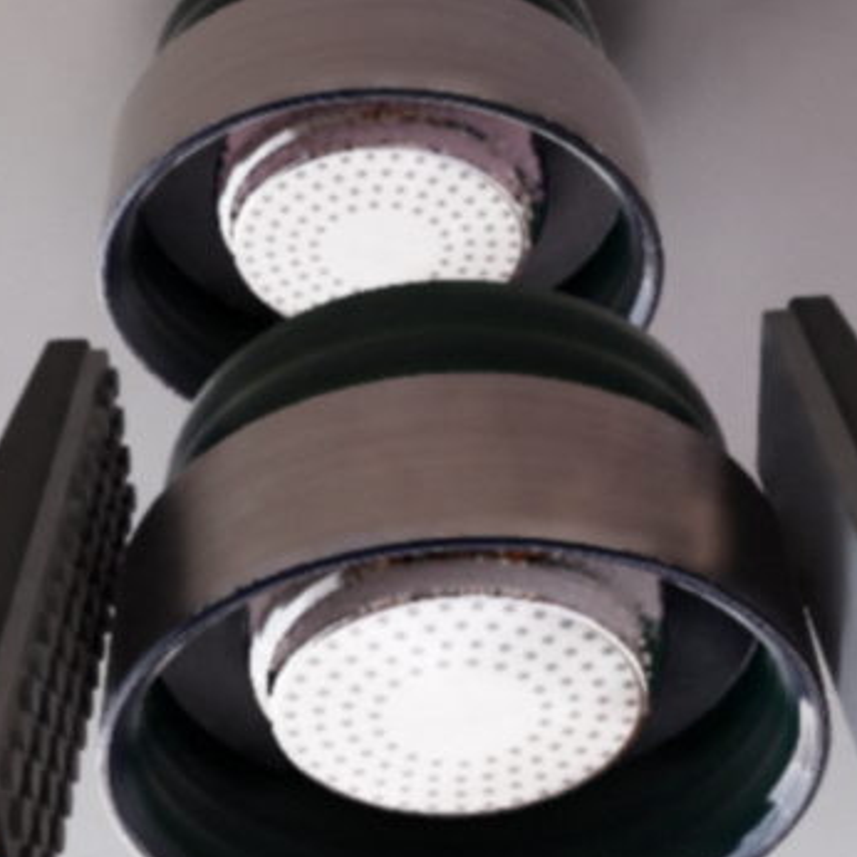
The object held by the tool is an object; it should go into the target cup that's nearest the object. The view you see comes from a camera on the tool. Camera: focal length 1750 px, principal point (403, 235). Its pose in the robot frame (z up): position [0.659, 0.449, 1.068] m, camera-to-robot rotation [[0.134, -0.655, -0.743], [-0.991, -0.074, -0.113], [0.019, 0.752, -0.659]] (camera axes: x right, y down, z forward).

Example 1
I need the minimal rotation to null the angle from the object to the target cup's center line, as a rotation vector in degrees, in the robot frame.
[1, -9, 0]
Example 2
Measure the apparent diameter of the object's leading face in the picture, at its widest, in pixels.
544
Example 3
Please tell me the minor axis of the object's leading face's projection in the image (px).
369
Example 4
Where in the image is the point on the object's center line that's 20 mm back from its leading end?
(455, 628)
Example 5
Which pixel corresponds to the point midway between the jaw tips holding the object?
(439, 365)
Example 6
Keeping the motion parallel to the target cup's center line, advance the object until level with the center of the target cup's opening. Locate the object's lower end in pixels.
(437, 282)
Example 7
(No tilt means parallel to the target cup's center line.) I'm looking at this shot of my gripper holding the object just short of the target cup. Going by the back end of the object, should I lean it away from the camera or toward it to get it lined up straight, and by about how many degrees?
Away from the camera, 9°
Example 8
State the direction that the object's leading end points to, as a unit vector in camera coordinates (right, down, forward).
[-0.03, -0.64, 0.77]
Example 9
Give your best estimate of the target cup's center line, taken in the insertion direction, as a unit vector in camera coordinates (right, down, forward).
[-0.02, -0.75, 0.66]
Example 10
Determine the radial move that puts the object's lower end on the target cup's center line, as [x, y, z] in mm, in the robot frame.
[-2.6, 6.5, 0.0]
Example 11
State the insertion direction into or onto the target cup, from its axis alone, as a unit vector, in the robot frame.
[0.00, 0.00, -1.00]
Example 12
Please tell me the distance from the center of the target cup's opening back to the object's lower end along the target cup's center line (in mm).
28.0
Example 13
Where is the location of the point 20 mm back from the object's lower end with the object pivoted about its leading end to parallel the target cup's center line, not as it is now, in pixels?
(452, 645)
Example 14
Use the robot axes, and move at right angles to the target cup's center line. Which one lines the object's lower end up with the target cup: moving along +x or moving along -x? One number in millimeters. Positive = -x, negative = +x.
2.6
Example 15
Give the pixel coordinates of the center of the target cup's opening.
(381, 292)
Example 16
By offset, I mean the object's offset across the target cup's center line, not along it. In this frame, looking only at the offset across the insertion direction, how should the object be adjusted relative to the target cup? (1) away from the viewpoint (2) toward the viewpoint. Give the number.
1
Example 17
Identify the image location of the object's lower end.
(446, 479)
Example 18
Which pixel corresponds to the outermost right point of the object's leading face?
(716, 469)
